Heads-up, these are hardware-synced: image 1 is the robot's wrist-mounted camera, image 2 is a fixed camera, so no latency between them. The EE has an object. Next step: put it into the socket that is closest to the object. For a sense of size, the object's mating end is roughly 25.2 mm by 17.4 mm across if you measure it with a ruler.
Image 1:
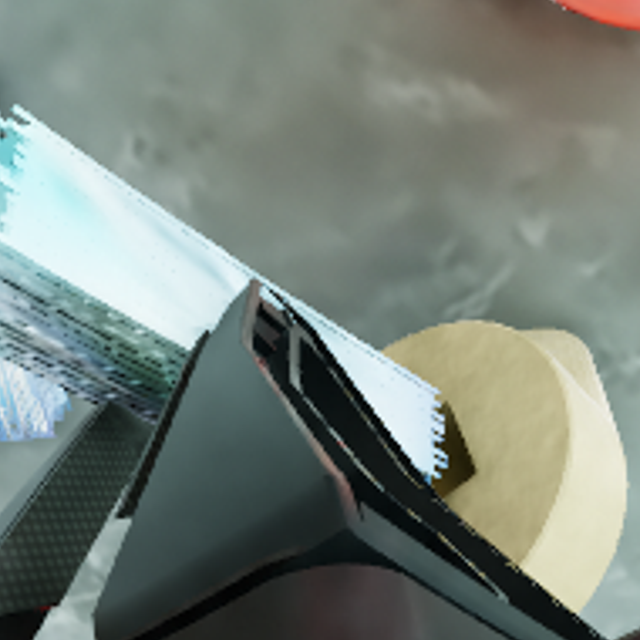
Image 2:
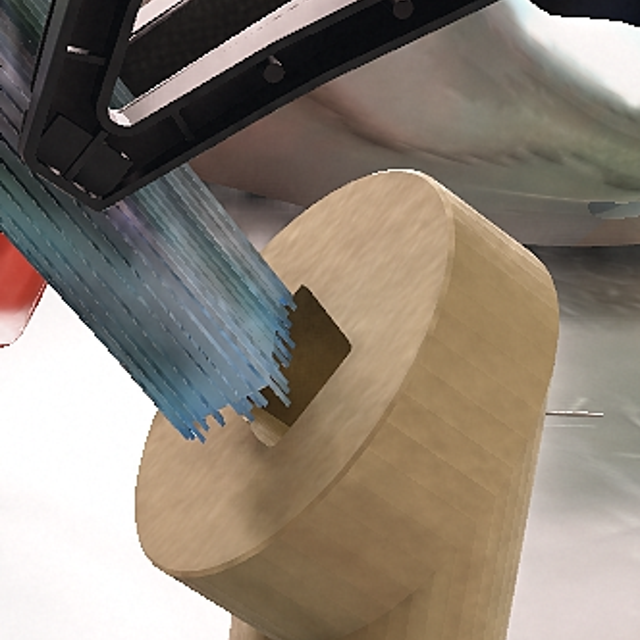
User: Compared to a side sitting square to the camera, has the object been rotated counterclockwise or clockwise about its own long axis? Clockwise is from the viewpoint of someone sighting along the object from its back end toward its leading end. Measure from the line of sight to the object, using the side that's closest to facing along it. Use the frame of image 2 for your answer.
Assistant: clockwise

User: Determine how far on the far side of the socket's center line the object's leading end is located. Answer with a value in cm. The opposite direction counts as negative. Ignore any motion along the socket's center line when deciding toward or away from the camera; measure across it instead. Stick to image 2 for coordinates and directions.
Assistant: 0.06

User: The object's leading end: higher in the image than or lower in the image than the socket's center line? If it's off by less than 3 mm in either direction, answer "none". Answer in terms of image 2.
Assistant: lower

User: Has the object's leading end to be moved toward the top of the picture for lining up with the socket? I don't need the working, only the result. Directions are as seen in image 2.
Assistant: yes

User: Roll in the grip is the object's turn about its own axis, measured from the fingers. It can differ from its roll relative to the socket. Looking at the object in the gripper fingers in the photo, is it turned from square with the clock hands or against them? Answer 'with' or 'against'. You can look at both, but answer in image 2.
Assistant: with

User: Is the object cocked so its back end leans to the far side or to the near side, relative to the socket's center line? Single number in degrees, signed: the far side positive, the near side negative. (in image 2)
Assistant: -2

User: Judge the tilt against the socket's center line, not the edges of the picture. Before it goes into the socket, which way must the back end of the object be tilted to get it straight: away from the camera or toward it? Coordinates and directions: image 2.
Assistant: The back end must be tilted 2° away from the camera.

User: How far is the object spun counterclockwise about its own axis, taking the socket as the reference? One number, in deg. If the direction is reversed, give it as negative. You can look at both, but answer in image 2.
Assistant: -23

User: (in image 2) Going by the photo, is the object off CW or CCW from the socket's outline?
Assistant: It's off 23° CW.

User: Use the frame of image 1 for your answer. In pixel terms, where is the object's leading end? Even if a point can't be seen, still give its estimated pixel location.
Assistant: (385, 451)

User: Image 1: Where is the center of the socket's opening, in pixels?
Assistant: (402, 477)

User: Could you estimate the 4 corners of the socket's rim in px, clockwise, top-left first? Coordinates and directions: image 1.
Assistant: (335, 480), (447, 399), (479, 472), (356, 556)

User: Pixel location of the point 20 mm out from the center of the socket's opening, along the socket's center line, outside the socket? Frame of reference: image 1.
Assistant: (333, 426)

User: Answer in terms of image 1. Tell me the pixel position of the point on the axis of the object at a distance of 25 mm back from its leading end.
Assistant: (305, 412)

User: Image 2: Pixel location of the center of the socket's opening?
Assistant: (286, 366)

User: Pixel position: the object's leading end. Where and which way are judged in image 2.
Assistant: (248, 379)

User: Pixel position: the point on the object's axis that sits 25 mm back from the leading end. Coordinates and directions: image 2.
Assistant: (144, 255)

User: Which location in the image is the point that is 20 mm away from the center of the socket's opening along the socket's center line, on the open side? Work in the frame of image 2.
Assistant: (178, 292)

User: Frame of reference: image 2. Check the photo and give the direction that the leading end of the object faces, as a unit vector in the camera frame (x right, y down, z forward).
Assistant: [0.51, 0.69, 0.51]

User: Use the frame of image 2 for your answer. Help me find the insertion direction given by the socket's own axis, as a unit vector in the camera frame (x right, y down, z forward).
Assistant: [0.69, 0.51, 0.51]

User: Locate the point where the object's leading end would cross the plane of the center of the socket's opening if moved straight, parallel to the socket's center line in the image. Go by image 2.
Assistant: (266, 391)

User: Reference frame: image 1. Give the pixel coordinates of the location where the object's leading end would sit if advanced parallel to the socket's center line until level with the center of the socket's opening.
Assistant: (396, 460)

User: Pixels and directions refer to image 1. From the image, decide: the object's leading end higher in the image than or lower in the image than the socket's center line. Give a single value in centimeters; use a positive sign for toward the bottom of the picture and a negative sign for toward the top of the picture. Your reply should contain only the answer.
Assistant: -0.18

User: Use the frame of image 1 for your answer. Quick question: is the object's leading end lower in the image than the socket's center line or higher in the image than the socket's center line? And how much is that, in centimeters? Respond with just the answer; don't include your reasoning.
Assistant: 0.18 cm higher

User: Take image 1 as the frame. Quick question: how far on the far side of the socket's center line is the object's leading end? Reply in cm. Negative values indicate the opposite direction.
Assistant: 0.44
